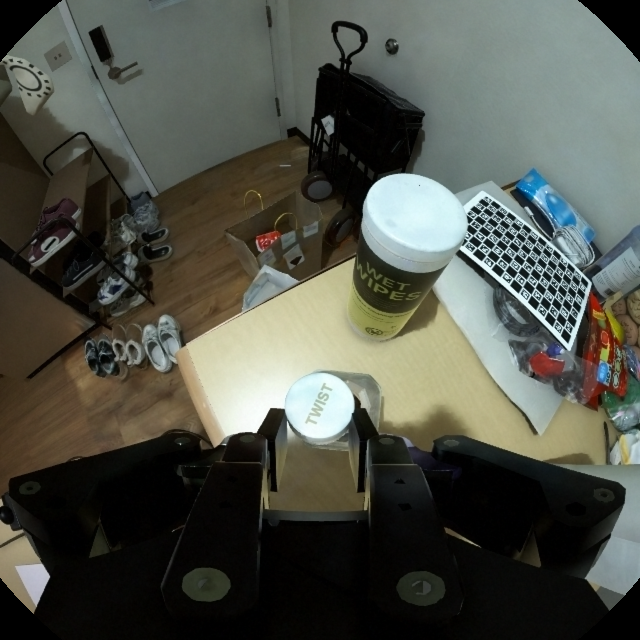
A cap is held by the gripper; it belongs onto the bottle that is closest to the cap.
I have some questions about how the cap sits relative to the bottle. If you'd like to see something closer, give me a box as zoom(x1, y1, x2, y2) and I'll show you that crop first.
zoom(240, 320, 410, 490)
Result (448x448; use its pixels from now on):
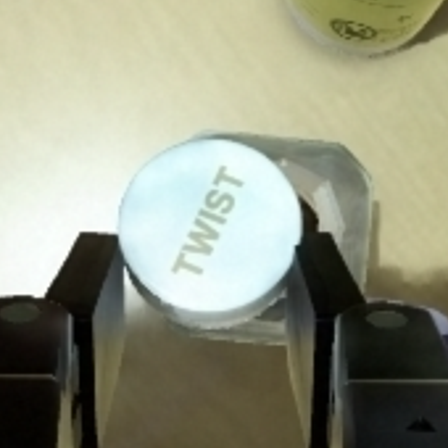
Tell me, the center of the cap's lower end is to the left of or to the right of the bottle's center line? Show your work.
Leading end at (210, 246), bottle at (278, 223)
Gap along the axis ≈ 10.2 mm
Pushed straight on, it lands at (211, 248)
Its miss has a component of 68.1 px to the left
Scale that way ≈ 4.99 px/mm
Offset = 68.1 / 4.99 = 13.6 mm
Answer: left
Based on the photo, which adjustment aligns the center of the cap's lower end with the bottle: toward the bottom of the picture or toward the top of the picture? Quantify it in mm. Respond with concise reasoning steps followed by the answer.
Leading end at (210, 246), bottle at (278, 223)
Gap along the axis ≈ 10.2 mm
Pushed straight on, it lands at (211, 248)
Its miss has a component of 24.8 px toward the bottom of the picture
Scale that way ≈ 4.91 px/mm
Offset = 24.8 / 4.91 = 5.1 mm
Answer: 5.1 mm up
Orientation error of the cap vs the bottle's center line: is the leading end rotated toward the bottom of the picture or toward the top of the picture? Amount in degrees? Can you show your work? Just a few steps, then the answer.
Leading end at (210, 246)
20 mm back along its center line: (208, 226)
If it were straight, that would be at (210, 241)
The difference has a component of 15.5 px toward the top of the picture
At about 6.13 px/mm, that's 15.5 / 6.13 = 2.5 mm
Its back end leans asin(2.5 / 20) = 7° that way, so its leading end points toward the bottom of the picture
Answer: 7 deg down
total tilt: 7 deg
